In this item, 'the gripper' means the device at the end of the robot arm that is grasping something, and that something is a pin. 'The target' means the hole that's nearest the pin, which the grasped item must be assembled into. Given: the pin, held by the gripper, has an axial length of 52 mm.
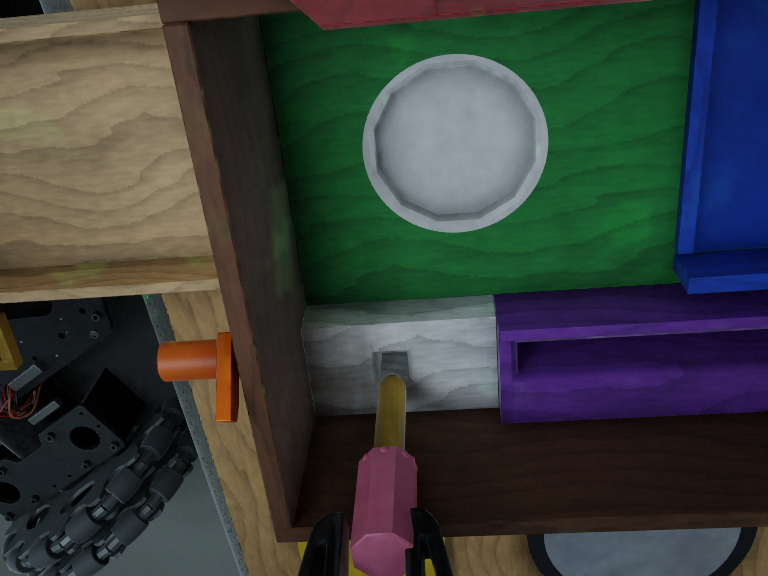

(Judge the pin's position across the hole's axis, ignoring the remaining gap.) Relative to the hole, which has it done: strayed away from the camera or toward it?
away
